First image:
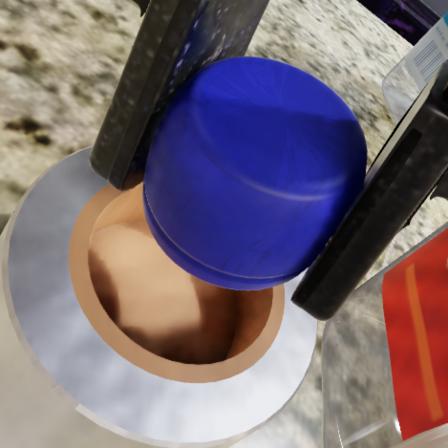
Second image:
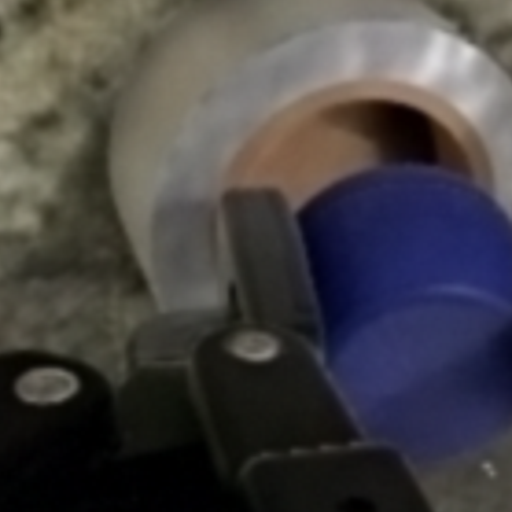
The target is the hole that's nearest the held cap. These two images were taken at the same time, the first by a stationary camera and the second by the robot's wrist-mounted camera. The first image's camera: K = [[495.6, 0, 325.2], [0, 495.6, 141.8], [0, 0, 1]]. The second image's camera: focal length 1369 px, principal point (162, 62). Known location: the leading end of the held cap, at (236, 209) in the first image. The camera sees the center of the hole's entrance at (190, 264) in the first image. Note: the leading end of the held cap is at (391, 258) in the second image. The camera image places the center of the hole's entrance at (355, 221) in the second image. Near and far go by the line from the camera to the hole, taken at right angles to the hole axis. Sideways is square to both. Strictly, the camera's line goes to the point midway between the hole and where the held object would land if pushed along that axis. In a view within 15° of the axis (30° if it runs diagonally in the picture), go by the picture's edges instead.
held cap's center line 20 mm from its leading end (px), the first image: (278, 129)
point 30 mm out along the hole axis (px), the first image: (288, 161)
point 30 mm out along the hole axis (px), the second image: (445, 331)
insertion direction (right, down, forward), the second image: [-0.21, -0.31, 0.93]
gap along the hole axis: 15 mm
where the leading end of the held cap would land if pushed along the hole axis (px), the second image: (350, 209)
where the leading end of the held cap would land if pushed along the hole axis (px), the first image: (193, 255)

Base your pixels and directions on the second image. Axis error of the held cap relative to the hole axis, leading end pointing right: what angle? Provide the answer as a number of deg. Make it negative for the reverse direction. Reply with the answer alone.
15

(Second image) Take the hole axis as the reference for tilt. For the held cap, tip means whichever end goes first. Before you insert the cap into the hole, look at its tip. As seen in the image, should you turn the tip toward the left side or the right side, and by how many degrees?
The left side, 15 degrees

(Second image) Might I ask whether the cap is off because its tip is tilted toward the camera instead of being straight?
Yes

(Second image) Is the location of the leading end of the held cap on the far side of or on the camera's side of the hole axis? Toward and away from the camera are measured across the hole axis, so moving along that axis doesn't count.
camera's side

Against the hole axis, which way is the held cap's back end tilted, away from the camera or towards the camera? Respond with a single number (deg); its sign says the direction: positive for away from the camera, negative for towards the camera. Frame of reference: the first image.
-11

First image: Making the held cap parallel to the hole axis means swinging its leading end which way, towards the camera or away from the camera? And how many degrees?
towards, 11 degrees
